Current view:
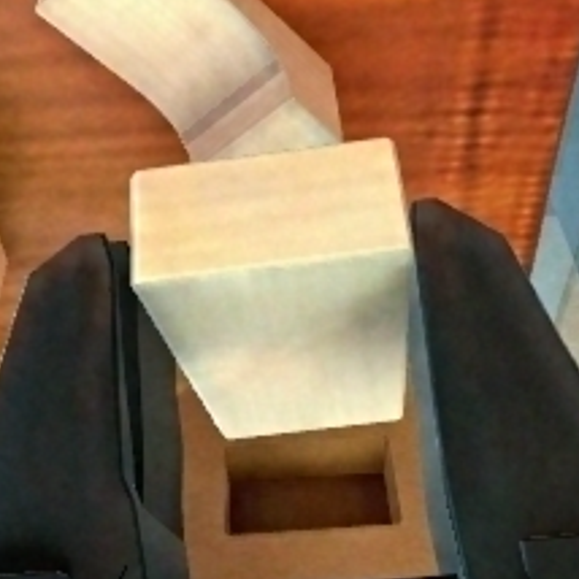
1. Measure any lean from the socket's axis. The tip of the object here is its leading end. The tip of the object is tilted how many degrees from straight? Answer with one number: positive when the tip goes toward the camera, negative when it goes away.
-16°

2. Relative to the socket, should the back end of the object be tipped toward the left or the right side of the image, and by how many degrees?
Toward the right side, 4 degrees

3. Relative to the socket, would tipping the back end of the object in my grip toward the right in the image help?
Yes
